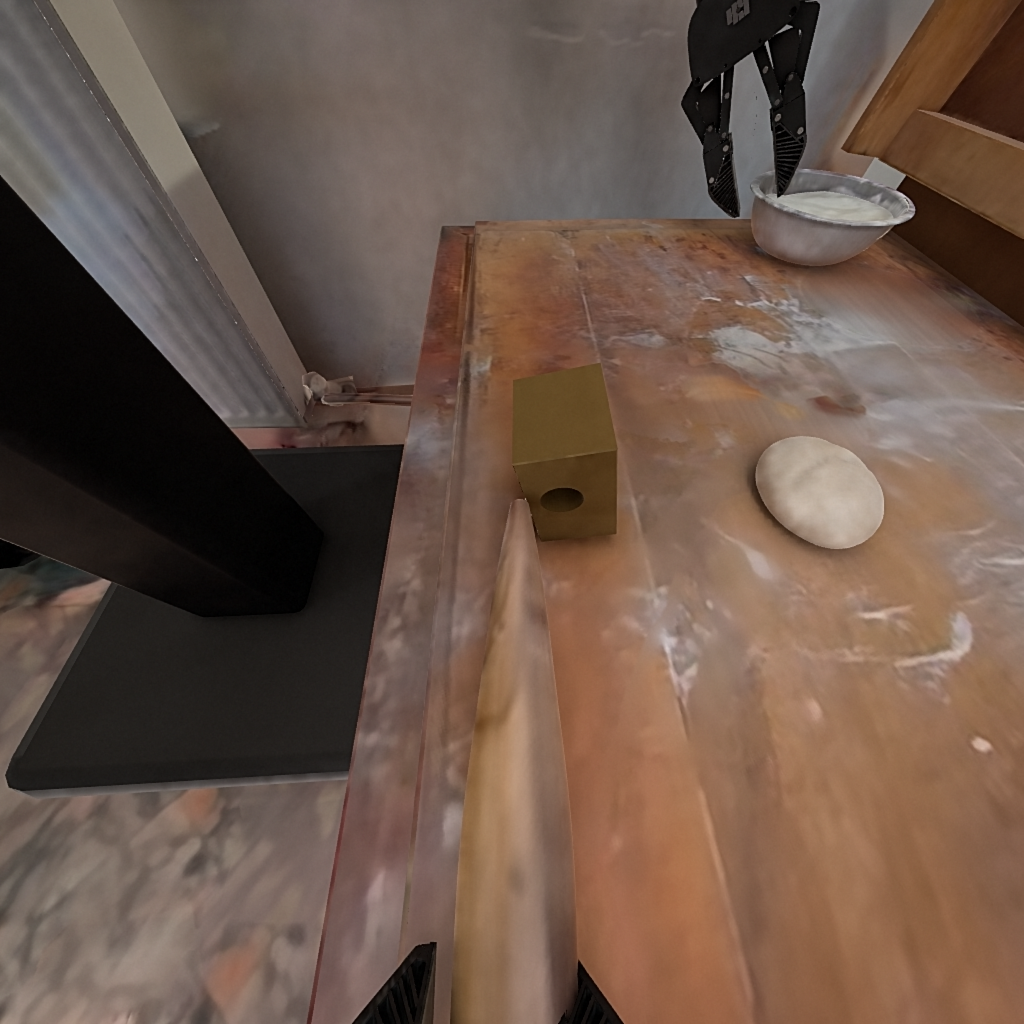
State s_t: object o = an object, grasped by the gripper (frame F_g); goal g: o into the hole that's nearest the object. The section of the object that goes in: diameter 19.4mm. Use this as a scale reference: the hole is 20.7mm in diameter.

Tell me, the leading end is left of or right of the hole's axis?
left

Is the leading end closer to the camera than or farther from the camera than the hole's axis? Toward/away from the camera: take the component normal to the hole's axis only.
closer

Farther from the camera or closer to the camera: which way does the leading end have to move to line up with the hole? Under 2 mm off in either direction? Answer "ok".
farther

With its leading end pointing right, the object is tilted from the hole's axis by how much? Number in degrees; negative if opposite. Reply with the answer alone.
1

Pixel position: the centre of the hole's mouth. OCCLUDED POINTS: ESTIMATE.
[561, 500]

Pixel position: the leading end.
[519, 501]

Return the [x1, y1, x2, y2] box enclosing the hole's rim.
[539, 487, 583, 512]

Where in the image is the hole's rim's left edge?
[539, 501]

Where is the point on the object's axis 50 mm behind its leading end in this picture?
[518, 605]

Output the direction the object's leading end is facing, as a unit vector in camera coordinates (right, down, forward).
[0.02, -0.84, 0.54]

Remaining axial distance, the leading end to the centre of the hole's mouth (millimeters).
1.1 mm

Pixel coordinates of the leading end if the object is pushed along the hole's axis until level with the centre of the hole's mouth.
[519, 499]
